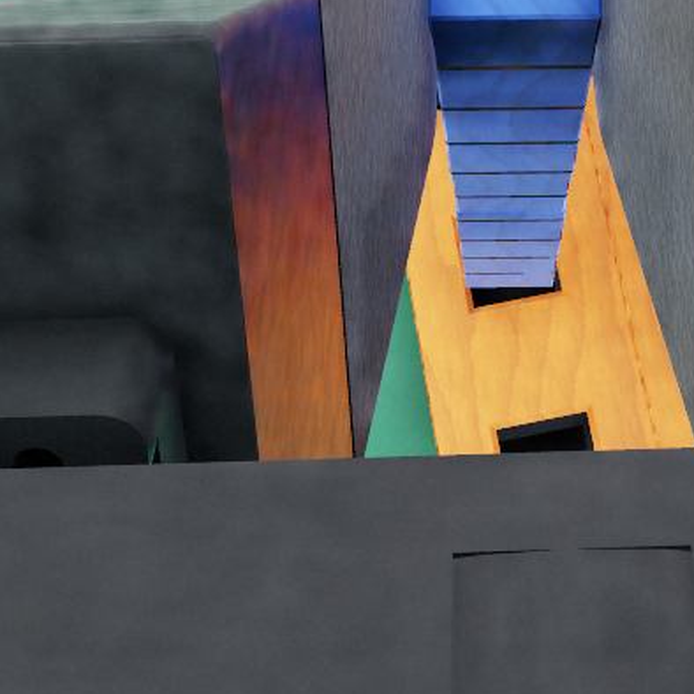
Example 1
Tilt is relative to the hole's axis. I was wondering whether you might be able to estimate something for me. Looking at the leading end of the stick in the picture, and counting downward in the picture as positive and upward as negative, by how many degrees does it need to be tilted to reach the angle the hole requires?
+2°

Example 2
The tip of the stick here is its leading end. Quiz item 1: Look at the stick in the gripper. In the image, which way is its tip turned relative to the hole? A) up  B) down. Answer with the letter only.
A

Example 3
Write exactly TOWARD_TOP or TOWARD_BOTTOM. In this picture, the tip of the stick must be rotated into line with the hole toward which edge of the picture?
TOWARD_BOTTOM

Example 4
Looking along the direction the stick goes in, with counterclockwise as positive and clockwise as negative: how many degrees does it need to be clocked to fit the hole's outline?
10°

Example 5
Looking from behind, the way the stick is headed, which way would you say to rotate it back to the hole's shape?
Counterclockwise.

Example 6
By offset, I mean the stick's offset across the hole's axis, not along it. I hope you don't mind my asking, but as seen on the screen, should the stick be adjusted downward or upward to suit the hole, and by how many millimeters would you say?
Upward, 2.1 mm

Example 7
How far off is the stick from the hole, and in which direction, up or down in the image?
2.1 mm down

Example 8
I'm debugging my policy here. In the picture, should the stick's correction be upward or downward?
Upward
